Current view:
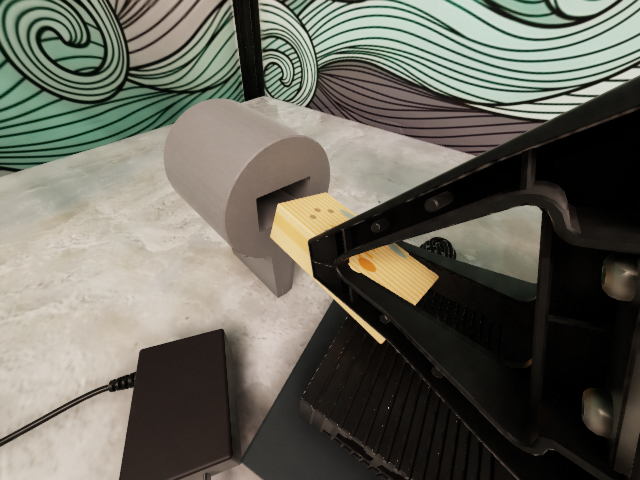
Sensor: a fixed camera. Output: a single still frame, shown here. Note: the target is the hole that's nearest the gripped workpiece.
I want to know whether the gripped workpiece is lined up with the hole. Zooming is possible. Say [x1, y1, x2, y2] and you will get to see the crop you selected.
[180, 140, 420, 380]
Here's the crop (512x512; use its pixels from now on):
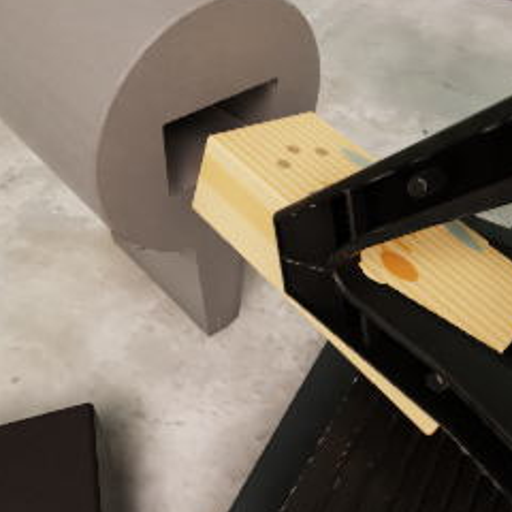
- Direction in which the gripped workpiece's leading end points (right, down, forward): [-0.69, -0.59, 0.41]
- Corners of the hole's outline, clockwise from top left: [162, 125], [278, 76], [273, 144], [169, 198]
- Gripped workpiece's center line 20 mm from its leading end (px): [323, 215]
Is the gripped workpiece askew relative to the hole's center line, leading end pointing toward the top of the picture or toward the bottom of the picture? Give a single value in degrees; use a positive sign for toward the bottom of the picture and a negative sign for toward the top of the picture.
-4
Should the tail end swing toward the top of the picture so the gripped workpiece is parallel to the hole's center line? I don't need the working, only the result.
Yes
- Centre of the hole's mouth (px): [224, 136]
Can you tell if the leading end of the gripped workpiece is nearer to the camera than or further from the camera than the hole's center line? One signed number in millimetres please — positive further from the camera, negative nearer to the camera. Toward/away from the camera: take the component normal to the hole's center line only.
0.0
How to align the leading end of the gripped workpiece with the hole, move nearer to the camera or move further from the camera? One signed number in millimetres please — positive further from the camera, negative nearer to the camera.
0.0
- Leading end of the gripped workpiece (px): [253, 156]
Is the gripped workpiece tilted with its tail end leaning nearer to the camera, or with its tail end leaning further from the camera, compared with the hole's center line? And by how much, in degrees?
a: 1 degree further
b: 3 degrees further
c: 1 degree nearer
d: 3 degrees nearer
b
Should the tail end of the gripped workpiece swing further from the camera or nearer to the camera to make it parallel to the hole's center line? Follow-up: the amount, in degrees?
3 degrees nearer
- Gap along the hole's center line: 9.0 mm
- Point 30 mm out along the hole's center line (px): [329, 211]
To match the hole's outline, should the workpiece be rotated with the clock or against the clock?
against
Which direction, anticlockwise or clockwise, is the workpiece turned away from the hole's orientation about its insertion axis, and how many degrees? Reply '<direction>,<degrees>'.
clockwise,12
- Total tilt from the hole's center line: 5 degrees
